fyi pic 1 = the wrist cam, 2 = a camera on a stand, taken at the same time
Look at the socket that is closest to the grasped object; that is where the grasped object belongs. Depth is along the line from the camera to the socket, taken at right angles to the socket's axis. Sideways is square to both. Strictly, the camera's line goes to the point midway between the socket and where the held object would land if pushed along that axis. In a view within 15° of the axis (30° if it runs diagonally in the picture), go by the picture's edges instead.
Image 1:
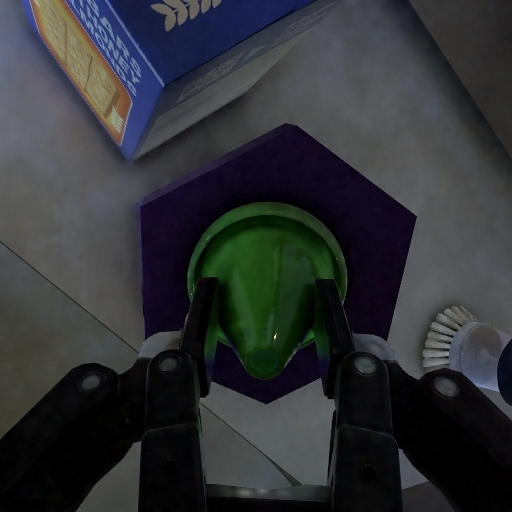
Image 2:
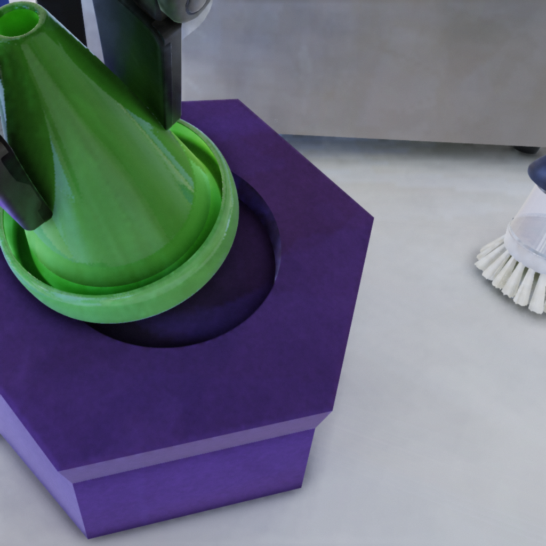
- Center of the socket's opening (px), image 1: (279, 286)
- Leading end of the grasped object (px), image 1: (267, 277)
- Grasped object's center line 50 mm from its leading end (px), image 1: (266, 331)
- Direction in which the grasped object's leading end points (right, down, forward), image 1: [0.04, -0.30, 0.95]
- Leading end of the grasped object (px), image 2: (127, 218)
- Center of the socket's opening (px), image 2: (169, 240)
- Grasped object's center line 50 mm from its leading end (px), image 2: (63, 100)
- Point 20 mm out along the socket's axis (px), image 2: (168, 202)
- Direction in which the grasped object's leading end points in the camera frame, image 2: [0.02, 0.43, 0.90]
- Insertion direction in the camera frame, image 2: [-0.16, 0.50, 0.85]
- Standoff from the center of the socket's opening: 0.9 cm
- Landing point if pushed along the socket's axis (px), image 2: (129, 235)
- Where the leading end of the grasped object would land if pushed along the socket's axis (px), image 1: (263, 269)
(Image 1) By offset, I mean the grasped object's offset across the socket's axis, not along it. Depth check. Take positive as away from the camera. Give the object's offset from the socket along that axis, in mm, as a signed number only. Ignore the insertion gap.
-12
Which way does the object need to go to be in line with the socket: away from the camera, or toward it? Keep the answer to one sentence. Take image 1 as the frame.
It needs to go away from the camera.
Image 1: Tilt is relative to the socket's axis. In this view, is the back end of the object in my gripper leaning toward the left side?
Yes
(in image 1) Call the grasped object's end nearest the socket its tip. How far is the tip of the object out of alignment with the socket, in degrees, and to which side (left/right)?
8 degrees, right
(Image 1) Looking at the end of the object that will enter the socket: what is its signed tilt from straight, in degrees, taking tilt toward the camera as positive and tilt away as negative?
-9°
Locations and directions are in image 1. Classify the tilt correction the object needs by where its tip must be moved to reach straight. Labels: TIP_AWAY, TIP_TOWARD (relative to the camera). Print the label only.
TIP_TOWARD
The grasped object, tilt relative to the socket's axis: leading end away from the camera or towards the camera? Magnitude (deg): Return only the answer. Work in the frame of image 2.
Away, 3°
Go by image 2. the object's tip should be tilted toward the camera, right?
yes
